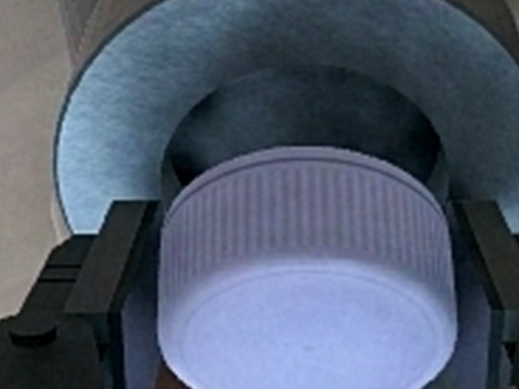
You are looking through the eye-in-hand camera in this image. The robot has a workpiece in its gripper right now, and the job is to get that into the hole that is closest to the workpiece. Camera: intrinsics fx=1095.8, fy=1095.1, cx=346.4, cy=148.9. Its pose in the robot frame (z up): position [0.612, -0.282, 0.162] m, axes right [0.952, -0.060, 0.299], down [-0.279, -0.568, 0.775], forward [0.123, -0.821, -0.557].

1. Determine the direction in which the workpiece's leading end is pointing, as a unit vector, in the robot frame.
[0.26, -0.15, -0.95]
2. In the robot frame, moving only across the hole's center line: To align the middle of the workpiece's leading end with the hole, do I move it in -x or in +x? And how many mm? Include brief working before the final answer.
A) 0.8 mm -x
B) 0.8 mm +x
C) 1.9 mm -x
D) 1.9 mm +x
Move right ≈ 0.1 mm, along [0.96, -0.08, 0.26]
Move away from the camera ≈ -4.6 mm, along [-0.16, -0.94, 0.30]
x: 0.1 × 0.96 + -4.6 × -0.16 = 0.8 mm
Answer: B
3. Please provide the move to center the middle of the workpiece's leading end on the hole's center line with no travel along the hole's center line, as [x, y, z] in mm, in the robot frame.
[0.9, 4.3, -1.3]
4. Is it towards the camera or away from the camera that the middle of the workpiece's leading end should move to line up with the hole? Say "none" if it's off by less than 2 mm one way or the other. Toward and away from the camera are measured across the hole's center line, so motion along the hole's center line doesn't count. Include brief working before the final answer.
Leading end at (305,238), hole at (305,187)
Gap along the axis ≈ 6.3 mm
Pushed straight in, it lands at (305,211)
Its miss has a component of 24.0 px away from the camera
Scale that way ≈ 5.24 px/mm
Offset = 24.0 / 5.24 = 4.6 mm
Answer: towards
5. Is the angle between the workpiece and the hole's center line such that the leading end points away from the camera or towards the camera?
towards
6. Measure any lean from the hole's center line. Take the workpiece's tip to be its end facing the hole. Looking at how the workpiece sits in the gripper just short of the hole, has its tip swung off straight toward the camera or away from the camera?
Its tip has swung 11° toward the camera.
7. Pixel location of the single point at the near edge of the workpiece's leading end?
(303,140)
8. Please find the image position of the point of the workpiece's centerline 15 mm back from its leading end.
(305,324)
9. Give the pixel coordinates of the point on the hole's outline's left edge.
(160,190)
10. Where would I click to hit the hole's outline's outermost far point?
(307,293)
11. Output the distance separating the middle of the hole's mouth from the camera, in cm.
16.3 cm
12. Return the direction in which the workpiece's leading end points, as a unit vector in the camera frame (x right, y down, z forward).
[-0.03, -0.73, 0.69]
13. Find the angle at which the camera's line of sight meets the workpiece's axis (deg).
51°
